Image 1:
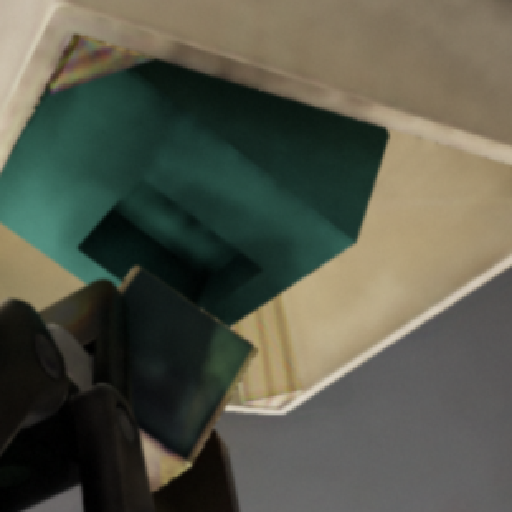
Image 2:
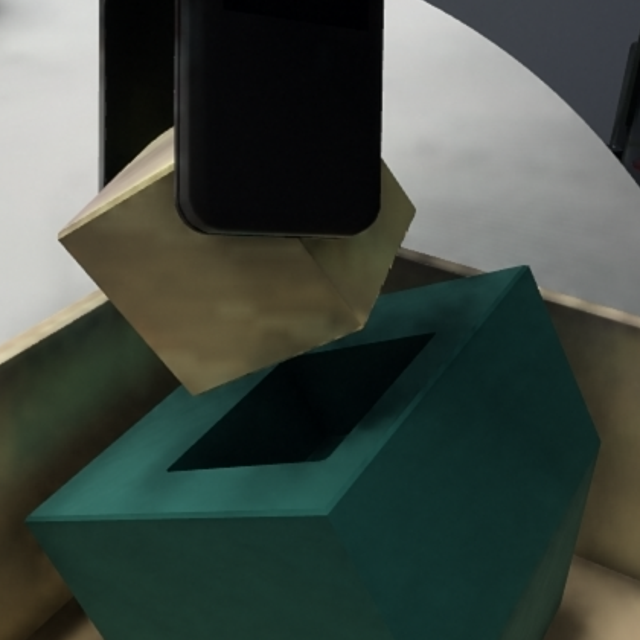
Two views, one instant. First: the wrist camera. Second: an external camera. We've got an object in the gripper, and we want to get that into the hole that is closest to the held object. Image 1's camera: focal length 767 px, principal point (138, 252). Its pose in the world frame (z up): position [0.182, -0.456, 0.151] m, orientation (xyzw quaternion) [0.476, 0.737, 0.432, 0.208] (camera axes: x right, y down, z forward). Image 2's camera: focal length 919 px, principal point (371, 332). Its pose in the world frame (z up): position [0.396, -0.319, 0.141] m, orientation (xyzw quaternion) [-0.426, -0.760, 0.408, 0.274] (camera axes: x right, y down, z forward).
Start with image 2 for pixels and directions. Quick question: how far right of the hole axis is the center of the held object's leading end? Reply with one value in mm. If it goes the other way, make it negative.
7.3

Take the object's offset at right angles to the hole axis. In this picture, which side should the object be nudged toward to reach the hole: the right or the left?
It should be nudged toward the left.

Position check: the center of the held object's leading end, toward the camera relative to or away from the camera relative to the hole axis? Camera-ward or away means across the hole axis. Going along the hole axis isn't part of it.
Toward

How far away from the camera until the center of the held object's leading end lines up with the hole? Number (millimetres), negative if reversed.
6.3

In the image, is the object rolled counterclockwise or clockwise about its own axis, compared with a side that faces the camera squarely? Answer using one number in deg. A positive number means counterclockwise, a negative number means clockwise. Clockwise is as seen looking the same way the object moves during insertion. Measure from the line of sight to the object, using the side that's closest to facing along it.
-36

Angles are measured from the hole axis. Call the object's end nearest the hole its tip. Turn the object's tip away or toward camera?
toward

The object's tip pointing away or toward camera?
away

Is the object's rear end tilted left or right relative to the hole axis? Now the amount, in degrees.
Left, 10°

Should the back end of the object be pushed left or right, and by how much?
Right, 10°

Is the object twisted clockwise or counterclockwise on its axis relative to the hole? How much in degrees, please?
Counterclockwise, 11°

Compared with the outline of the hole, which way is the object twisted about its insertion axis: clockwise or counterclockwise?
It's twisted counterclockwise.

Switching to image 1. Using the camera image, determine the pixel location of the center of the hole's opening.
(164, 258)

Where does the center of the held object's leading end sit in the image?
(177, 331)

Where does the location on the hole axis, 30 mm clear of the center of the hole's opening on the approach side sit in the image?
(108, 363)

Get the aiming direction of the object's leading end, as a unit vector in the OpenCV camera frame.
[0.52, -0.69, 0.50]

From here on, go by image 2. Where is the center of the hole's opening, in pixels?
(302, 401)

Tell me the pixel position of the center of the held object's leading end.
(309, 302)

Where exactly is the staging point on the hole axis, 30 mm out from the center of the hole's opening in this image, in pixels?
(207, 220)

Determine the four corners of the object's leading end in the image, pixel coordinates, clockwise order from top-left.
(268, 282), (419, 210), (365, 329), (192, 400)

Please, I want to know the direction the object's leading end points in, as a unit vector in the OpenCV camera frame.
[0.55, 0.74, 0.38]

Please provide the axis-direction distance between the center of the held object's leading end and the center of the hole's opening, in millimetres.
14.7 mm

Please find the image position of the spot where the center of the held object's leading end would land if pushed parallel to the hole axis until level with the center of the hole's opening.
(354, 391)

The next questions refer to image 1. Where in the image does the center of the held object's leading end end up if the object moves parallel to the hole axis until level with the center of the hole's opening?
(200, 282)
